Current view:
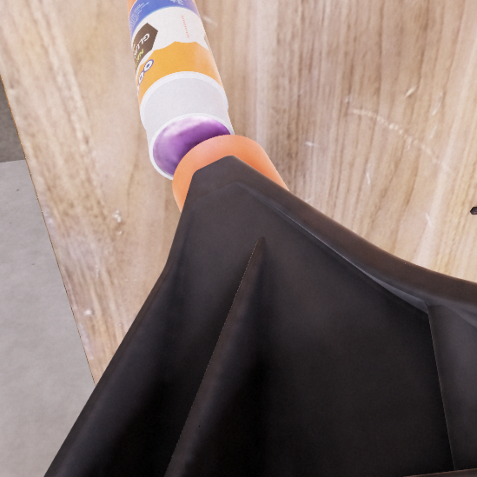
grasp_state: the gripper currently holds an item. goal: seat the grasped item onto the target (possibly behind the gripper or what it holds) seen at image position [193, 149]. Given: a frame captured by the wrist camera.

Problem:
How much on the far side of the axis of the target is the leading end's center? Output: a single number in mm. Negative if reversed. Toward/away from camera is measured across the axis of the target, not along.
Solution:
2
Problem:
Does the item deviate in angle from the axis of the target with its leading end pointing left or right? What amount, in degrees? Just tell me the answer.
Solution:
Left, 7.3°
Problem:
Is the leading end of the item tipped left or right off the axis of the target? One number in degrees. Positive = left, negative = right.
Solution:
7.3
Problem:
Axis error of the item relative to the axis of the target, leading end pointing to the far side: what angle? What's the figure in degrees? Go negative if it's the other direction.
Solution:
4.6
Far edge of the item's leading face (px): [231, 215]
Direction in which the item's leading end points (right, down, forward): [-0.31, -0.51, 0.80]
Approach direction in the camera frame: [-0.20, -0.61, 0.77]
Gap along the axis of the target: 12 mm
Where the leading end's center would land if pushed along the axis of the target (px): [214, 150]
